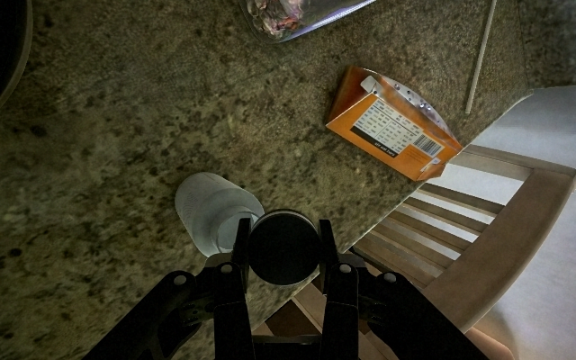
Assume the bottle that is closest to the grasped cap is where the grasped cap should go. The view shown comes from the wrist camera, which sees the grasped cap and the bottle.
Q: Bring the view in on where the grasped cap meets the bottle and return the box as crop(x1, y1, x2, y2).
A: crop(160, 160, 340, 340)
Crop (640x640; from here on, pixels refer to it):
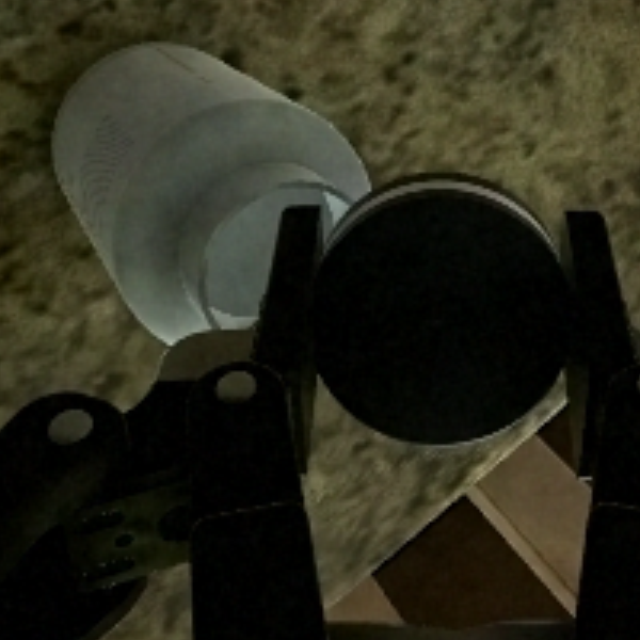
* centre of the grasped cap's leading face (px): (439, 289)
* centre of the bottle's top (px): (291, 271)
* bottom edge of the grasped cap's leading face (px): (440, 404)
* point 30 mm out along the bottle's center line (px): (360, 338)
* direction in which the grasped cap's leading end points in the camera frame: [-0.02, -0.19, 0.98]
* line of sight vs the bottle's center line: 28°
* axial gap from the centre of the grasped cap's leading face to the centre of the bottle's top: 2.0 cm
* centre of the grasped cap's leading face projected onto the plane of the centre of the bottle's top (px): (387, 250)
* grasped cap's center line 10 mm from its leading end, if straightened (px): (469, 311)

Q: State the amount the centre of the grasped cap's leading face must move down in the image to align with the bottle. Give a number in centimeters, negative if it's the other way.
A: 0.1
